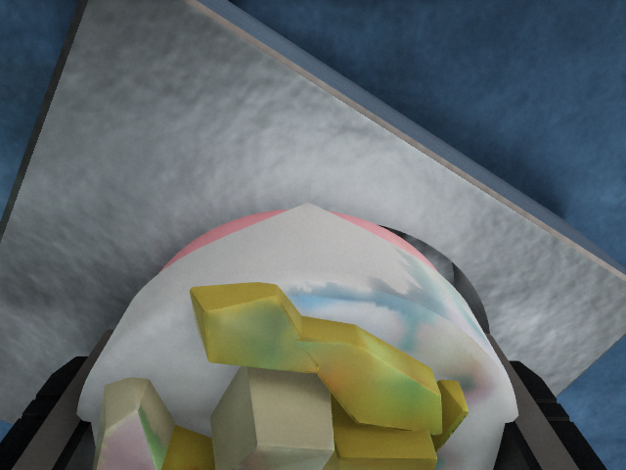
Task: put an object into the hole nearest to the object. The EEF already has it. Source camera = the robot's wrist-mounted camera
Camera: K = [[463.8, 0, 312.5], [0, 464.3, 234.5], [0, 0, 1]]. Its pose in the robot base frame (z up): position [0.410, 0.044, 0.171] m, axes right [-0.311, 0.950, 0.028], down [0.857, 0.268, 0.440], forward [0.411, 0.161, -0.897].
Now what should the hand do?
Move the object 6.1 mm right and 5.5 mm away from the camera. Then slide it straight in.
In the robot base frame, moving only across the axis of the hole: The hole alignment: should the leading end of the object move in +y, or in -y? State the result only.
+y
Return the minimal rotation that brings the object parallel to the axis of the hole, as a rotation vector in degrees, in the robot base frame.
[0, 1, 0]
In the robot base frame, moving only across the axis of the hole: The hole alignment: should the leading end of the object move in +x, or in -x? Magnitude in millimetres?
+x, 3.1 mm
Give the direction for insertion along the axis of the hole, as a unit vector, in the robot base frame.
[0.00, 0.00, -1.00]
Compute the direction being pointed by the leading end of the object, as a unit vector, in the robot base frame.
[0.01, 0.01, -1.00]
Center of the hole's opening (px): (328, 367)
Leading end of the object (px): (300, 351)
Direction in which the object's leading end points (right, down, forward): [-0.02, -0.43, 0.90]
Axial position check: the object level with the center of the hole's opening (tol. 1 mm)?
Yes
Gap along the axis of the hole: 0.9 mm
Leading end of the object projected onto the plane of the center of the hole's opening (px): (300, 348)
